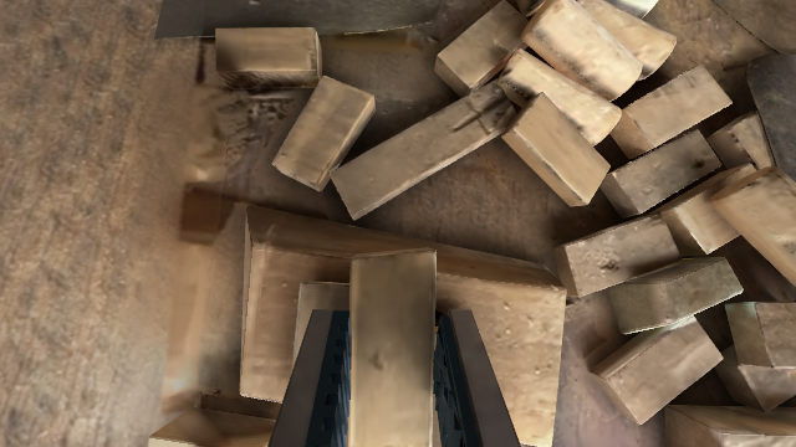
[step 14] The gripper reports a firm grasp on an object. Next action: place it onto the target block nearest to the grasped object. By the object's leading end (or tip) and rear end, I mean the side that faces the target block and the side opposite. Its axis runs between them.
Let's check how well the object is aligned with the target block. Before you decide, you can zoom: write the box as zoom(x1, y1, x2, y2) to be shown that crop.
zoom(190, 87, 550, 447)
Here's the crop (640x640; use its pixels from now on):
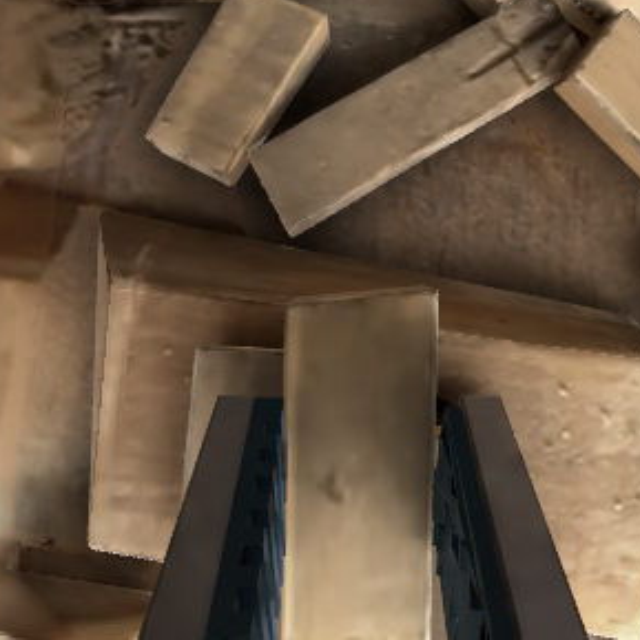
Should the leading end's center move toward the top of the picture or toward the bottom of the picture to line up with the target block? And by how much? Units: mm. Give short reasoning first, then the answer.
Leading end at (357, 440), target block at (250, 473)
Gap along the axis ≈ 6.0 mm
Pushed straight on, it lands at (357, 433)
Its miss has a component of 39.5 px toward the top of the picture
Scale that way ≈ 5.85 px/mm
Offset = 39.5 / 5.85 = 6.8 mm
Answer: 6.8 mm down
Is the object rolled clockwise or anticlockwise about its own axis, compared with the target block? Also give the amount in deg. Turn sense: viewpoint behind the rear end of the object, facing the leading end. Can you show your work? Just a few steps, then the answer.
Across its leading end, its midline runs from (289, 439) to (423, 441)
Matched to the target block, that would run from (289, 437) to (423, 443)
So it's rolled about 2° anticlockwise
Answer: 2° anticlockwise
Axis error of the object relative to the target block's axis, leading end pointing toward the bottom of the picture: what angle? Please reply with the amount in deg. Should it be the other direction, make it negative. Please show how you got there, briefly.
Leading end at (357, 440)
10 mm back along its center line: (357, 464)
If it were straight, that would be at (356, 453)
The difference has a component of 10.7 px toward the bottom of the picture
At about 6.97 px/mm, that's 10.7 / 6.97 = 1.5 mm
Its rear end leans asin(1.5 / 10) = 9° that way, so its leading end points toward the top of the picture
Answer: -9
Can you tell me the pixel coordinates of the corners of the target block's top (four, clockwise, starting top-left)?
(193, 344), (327, 350), (311, 614), (166, 608)
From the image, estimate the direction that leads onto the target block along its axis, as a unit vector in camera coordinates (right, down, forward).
[-0.02, 0.17, 0.98]
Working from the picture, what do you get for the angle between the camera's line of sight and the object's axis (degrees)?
20
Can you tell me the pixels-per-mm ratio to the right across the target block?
5.6
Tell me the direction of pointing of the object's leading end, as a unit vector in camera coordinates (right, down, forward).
[-0.04, 0.02, 1.00]
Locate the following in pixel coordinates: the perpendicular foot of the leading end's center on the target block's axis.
(242, 483)
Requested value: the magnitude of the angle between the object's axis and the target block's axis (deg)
9
